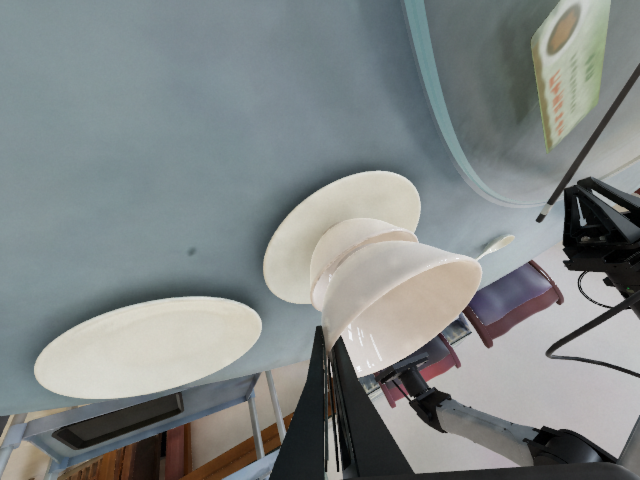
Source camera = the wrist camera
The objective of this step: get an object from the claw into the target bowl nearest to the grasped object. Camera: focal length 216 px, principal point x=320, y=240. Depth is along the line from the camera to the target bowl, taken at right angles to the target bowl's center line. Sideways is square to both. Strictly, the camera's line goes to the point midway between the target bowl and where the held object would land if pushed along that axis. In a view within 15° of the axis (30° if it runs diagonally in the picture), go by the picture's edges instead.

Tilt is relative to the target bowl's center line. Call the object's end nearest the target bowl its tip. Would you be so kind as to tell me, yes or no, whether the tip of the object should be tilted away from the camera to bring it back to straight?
No
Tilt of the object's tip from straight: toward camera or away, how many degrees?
Away, 6°
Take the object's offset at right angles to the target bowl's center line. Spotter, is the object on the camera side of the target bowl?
Yes
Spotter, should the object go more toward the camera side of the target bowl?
No
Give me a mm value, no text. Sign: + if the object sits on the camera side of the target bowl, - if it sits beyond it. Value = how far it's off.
29.2
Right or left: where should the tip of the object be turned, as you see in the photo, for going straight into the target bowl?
right
